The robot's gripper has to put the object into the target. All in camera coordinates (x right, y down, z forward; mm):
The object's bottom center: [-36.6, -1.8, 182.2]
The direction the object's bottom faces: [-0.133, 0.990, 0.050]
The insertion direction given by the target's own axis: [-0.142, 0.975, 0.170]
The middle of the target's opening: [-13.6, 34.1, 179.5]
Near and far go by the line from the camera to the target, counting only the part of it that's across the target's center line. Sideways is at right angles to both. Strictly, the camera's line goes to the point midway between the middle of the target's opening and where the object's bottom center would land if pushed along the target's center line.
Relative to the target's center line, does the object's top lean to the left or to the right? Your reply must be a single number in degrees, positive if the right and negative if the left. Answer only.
0
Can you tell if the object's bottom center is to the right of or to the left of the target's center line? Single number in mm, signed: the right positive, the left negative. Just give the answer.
-26.7
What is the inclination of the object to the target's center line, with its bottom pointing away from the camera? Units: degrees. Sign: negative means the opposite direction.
-7
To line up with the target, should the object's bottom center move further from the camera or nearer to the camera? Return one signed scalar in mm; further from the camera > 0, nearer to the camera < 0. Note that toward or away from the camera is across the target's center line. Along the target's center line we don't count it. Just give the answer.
-11.7
